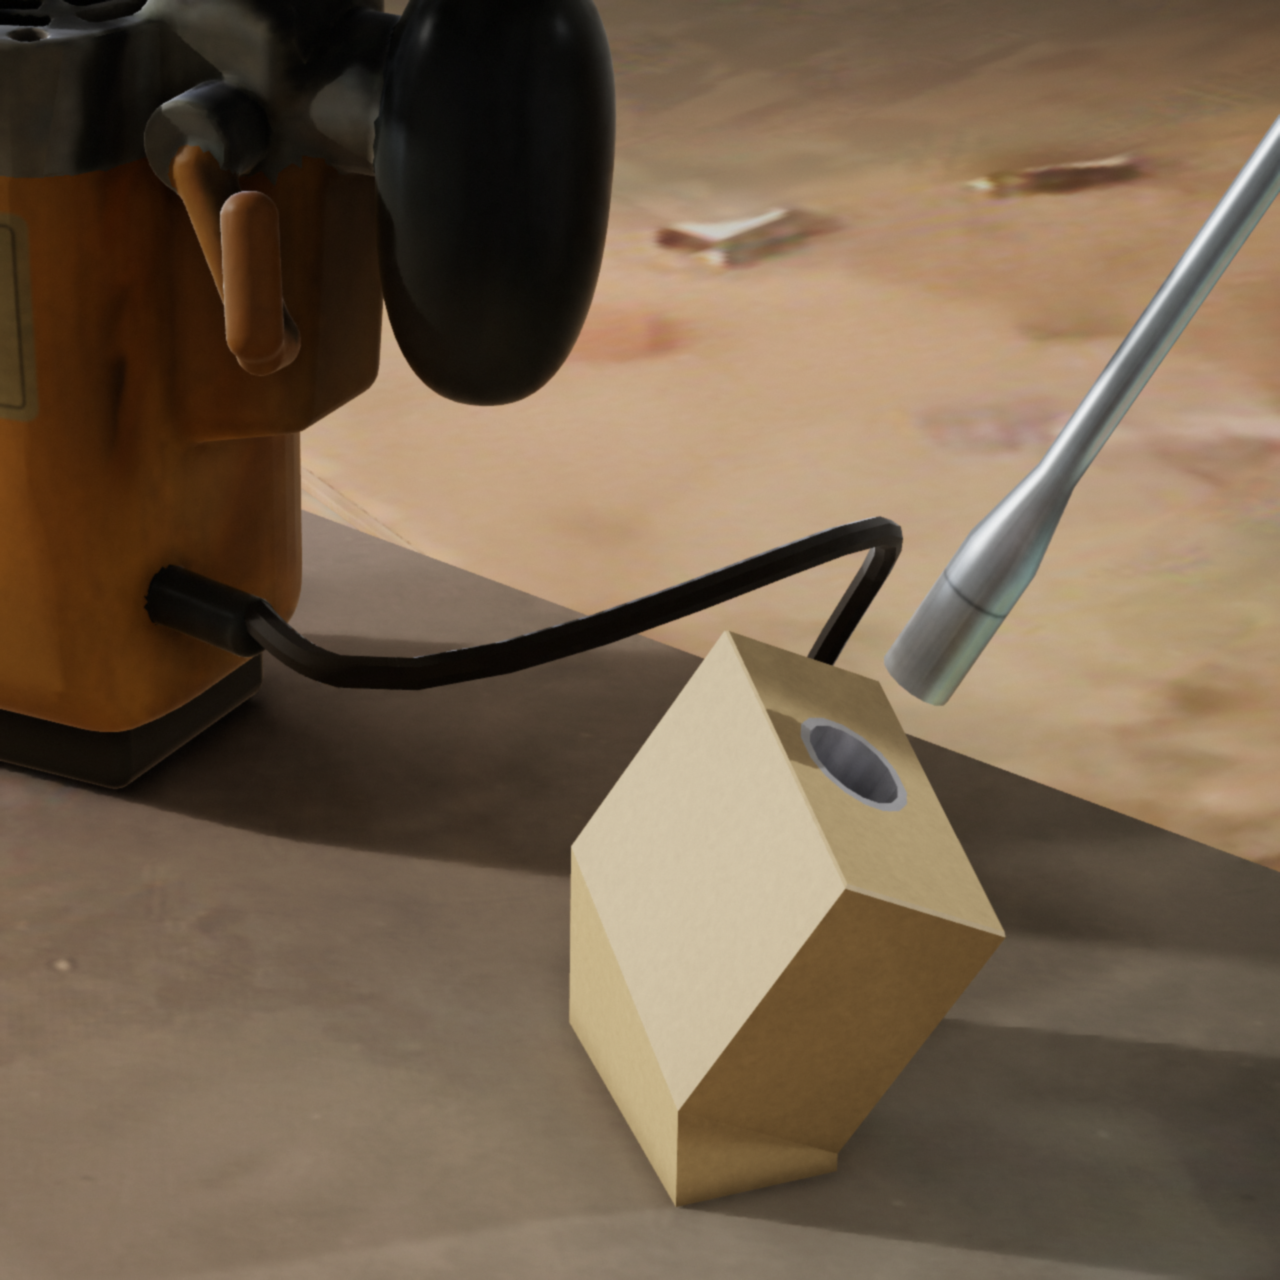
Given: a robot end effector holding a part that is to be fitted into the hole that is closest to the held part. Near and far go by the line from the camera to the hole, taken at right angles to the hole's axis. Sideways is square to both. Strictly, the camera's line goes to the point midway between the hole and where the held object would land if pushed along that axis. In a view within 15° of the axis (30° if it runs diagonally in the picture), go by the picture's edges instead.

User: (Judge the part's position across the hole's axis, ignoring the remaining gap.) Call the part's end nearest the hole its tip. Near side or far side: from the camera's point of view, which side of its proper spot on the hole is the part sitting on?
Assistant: Far side
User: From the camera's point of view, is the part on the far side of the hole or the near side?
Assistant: The far side
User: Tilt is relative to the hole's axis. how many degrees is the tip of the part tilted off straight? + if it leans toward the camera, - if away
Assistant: +3°
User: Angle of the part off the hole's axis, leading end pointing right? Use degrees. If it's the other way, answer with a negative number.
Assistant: +3
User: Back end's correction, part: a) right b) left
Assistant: a
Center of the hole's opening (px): (853, 764)
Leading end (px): (914, 680)
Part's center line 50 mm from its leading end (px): (1060, 461)
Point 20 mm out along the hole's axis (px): (913, 684)
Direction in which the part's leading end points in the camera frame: [-0.50, 0.79, 0.37]
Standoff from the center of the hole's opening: 19.5 mm
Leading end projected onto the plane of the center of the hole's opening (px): (857, 758)
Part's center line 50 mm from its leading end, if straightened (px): (1068, 473)
